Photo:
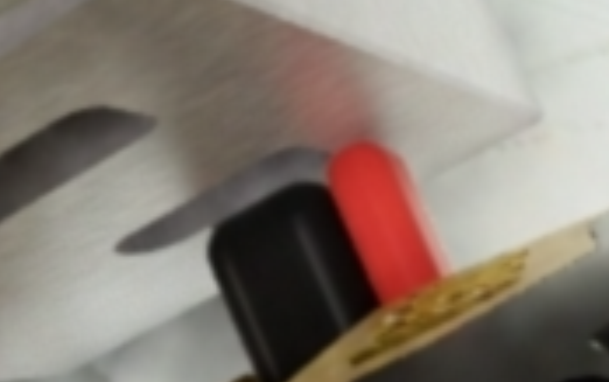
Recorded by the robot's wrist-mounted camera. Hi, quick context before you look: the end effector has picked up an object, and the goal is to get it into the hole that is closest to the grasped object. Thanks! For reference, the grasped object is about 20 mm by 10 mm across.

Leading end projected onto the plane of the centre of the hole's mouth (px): (294, 182)
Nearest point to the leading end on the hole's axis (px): (219, 204)
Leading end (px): (294, 183)

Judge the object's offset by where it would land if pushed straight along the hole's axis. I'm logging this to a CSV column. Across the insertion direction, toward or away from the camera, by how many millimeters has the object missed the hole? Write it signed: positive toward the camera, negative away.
-3.6

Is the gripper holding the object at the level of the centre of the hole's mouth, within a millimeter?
Yes

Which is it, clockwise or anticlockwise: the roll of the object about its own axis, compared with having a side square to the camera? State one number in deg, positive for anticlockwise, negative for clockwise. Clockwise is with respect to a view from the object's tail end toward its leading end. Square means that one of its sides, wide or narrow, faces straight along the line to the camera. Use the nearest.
18
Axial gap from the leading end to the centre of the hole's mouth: 0.1 mm
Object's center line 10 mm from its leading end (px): (337, 282)
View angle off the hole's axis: 76°
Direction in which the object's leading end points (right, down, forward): [-0.39, -0.91, 0.16]
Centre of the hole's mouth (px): (219, 203)

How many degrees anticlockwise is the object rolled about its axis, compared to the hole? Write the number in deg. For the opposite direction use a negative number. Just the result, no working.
-4
